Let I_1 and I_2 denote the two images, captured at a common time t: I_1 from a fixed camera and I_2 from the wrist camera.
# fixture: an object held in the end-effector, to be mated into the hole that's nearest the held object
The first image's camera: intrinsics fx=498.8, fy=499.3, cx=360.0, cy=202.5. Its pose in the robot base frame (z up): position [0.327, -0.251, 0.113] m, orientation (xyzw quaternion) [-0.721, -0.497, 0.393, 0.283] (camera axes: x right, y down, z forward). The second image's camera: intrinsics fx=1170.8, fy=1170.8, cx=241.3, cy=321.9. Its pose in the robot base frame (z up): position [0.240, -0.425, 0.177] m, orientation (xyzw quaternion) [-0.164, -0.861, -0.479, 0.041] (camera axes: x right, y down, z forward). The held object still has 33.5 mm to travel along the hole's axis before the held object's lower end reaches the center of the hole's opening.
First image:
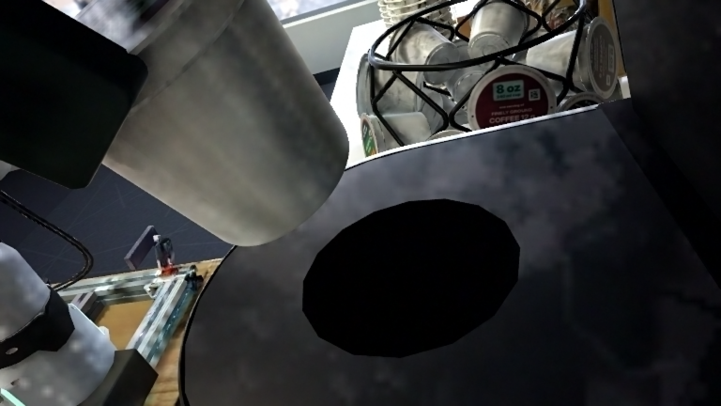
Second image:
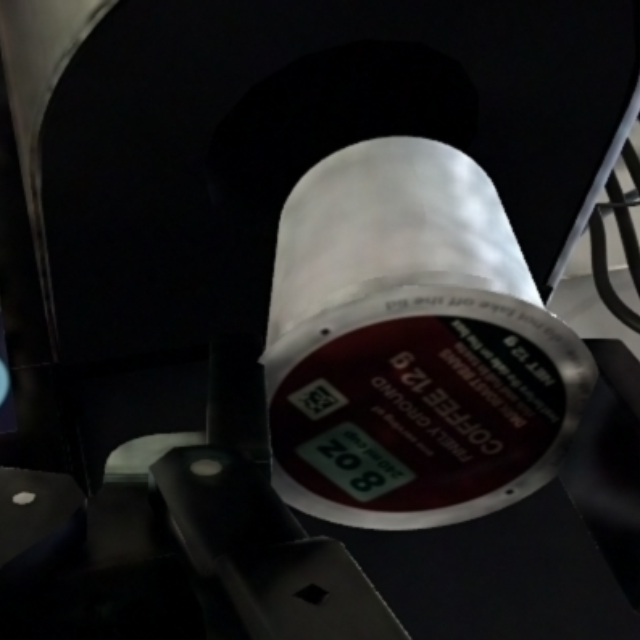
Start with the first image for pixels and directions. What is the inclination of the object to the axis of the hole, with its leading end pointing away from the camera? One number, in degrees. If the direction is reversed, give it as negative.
9

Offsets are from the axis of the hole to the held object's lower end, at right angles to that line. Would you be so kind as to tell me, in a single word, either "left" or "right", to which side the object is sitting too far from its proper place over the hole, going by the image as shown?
left

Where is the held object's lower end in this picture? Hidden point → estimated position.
x=283, y=181

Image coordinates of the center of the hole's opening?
x=405, y=266

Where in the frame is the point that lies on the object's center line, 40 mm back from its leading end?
x=142, y=35

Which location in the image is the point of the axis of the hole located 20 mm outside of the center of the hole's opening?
x=384, y=203

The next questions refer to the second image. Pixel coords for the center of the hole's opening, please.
x=342, y=147

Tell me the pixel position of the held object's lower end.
x=387, y=219

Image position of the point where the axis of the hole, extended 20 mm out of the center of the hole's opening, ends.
x=372, y=225

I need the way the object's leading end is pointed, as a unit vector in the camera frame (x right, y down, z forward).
[0.00, -0.69, 0.72]

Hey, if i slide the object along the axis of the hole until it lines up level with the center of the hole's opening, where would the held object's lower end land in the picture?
x=333, y=78

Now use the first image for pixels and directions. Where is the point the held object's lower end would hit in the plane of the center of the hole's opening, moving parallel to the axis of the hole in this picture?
x=331, y=289

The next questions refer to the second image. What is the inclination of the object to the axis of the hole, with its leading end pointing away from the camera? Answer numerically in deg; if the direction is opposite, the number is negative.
16

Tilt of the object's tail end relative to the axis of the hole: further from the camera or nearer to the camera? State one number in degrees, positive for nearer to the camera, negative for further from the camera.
16
